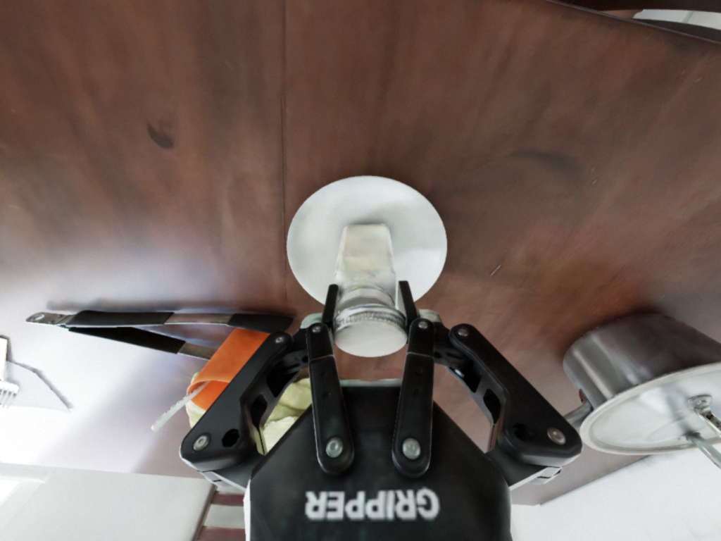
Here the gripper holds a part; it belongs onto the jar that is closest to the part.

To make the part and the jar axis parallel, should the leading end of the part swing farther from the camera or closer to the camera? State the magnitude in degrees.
11° farther

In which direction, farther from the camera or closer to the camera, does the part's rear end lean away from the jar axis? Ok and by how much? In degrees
11° farther

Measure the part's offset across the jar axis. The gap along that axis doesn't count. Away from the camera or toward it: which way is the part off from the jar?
toward

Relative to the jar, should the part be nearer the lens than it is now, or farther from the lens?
Farther

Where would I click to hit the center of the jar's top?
(365, 318)

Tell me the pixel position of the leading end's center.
(370, 325)

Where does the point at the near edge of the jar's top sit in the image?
(365, 295)

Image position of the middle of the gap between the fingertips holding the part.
(368, 290)

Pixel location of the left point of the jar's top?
(335, 318)

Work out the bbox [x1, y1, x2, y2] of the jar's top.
[335, 295, 396, 338]

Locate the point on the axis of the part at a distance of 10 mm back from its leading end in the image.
(370, 340)

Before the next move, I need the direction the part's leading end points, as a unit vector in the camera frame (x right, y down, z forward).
[0.02, -0.71, 0.71]

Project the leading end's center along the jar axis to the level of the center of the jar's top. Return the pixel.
(370, 316)

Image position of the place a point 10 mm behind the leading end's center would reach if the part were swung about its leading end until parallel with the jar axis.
(370, 338)

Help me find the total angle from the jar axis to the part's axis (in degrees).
11
